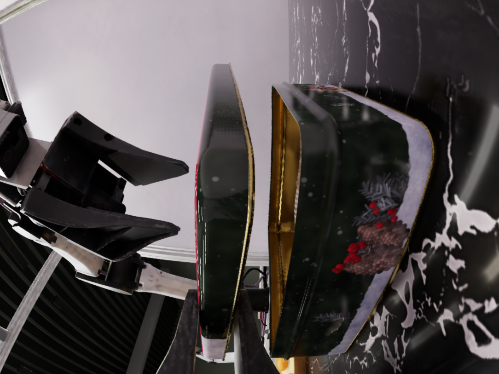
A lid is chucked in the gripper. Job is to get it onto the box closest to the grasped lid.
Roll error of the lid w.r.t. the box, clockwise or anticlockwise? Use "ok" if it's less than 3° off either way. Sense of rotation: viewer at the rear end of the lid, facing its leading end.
Clockwise
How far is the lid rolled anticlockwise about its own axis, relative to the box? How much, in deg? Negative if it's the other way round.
-9
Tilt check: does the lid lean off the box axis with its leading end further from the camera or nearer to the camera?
Further
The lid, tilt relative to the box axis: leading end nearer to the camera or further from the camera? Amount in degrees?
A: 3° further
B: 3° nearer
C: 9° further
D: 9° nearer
C
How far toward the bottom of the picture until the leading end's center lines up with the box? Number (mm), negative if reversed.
0
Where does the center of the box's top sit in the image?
(276, 208)
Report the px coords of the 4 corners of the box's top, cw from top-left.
(271, 81), (305, 127), (268, 363), (267, 228)
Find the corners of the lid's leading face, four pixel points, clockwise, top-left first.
(231, 58), (263, 177), (225, 366), (224, 213)
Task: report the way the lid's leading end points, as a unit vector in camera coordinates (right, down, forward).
[1.00, 0.03, 0.01]
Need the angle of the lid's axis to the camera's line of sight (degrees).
87°
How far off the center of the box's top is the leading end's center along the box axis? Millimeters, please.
33 mm
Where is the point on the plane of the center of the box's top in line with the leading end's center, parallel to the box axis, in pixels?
(277, 208)
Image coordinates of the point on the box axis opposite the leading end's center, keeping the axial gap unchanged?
(232, 207)
